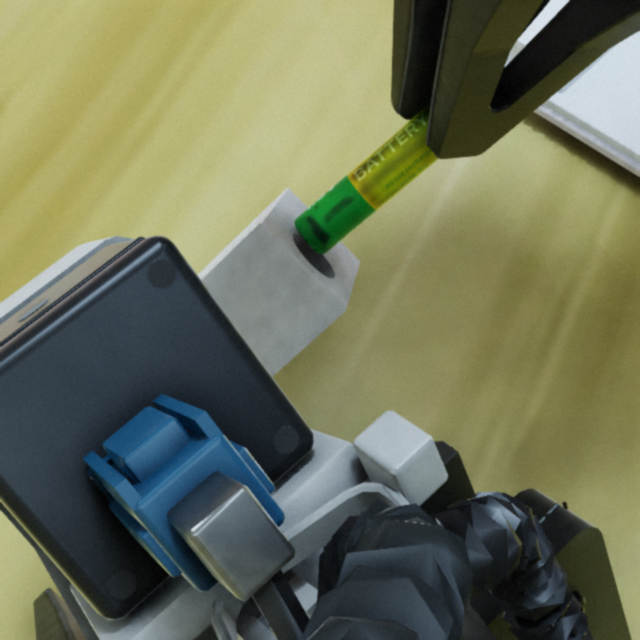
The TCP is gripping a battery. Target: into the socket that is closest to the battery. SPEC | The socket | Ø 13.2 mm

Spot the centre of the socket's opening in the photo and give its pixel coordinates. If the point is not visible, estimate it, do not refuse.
(314, 255)
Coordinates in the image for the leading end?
(308, 238)
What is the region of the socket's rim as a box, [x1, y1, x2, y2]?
[292, 233, 334, 278]
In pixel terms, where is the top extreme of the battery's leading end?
(293, 220)
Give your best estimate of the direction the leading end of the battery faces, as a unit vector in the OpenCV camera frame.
[-0.75, 0.62, 0.24]
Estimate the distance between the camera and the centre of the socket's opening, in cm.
22.0 cm
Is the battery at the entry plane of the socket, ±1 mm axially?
yes
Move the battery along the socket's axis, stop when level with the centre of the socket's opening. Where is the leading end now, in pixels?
(306, 240)
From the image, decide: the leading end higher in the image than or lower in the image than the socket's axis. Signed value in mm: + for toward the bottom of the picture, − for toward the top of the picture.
-3.8
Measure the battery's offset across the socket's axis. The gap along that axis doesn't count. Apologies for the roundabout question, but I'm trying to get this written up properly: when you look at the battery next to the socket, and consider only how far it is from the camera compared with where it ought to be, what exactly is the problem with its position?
It's too far from the camera
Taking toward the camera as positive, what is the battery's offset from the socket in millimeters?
-4.4 mm
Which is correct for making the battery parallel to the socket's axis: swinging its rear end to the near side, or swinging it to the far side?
near side
